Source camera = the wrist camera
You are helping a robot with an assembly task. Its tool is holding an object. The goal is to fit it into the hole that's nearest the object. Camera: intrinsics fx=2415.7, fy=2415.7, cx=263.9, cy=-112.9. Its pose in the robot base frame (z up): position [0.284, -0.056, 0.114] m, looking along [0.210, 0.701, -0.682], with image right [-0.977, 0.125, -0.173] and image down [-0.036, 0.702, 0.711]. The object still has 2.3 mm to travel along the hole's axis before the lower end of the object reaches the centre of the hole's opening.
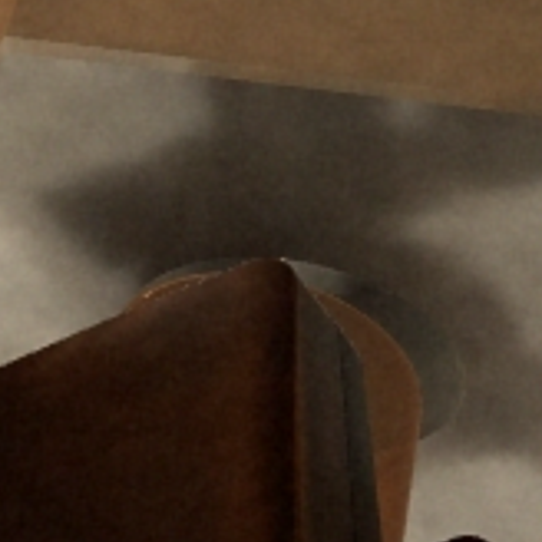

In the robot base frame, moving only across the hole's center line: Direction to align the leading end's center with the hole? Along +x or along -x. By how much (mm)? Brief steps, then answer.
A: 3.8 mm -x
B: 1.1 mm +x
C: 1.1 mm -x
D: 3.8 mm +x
Move right ≈ 1.5 mm, along [-0.97, 0.23, 0.00]
Move to the far side ≈ 1.7 mm, along [0.23, 0.97, 0.00]
x: 1.5 × -0.97 + 1.7 × 0.23 = -1.1 mm
So: C
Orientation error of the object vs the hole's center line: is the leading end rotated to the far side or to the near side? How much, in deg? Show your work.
Leading end at (264, 371)
10 mm back along its center line: (230, 517)
If it were straight, that would be at (232, 528)
The difference has a component of 9.5 px to the near side
At about 9.15 px/mm, that's 9.5 / 9.15 = 1.0 mm
Its rear end leans asin(1.0 / 10) = 6° that way, so its leading end points to the far side
So: far side, 6 degrees
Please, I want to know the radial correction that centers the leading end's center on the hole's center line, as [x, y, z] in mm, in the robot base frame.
[-1.1, 2.0, 0.0]
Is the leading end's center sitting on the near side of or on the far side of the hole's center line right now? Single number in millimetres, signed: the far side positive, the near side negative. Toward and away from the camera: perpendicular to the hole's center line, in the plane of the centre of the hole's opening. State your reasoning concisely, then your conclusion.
Leading end at (264, 371), hole at (294, 359)
Gap along the axis ≈ 2.3 mm
Pushed straight in, it lands at (271, 338)
Its miss has a component of 16.3 px to the near side
Scale that way ≈ 9.49 px/mm
Offset = 16.3 / 9.49 = 1.7 mm
So: -1.7
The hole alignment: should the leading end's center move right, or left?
right
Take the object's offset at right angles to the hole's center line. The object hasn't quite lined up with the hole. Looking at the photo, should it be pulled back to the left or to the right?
It should be pulled back to the right.
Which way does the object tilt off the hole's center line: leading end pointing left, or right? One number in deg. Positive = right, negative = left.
+1
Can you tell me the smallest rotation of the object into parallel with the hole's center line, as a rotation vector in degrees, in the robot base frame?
[-6, 0, 0]
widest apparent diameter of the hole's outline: 349 px
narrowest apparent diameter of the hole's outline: 185 px
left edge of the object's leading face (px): (106, 336)
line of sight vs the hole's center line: 58 degrees
